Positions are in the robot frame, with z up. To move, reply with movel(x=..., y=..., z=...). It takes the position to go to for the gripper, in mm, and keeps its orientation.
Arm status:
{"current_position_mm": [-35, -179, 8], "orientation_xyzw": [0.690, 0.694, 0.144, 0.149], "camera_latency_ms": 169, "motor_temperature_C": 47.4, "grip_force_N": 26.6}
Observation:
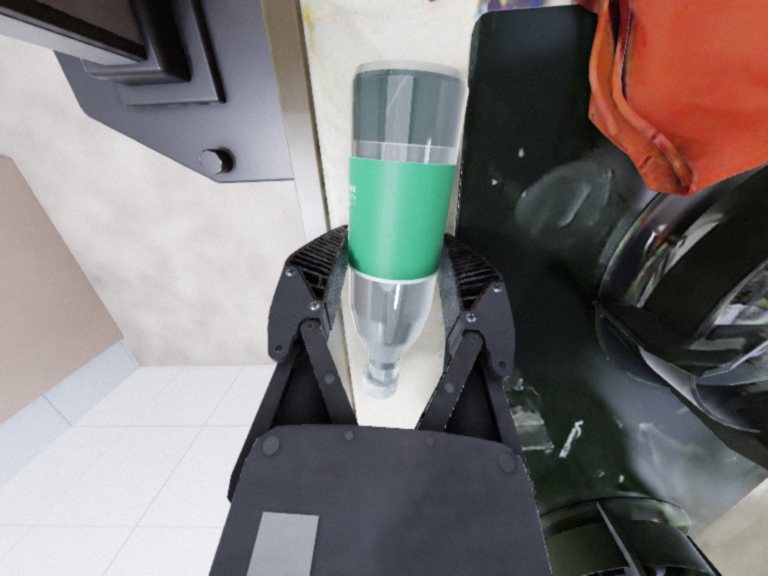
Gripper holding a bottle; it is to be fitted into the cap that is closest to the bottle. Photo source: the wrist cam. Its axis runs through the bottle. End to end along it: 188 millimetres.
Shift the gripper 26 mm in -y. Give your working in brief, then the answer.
Now at [-35, -179, 8]
Move by [0, -26, 0]
x: -35 + 0 = -35
y: -179 - 26 = -205
z: 8 + 0 = 8
=> movel(x=-35, y=-205, z=8)
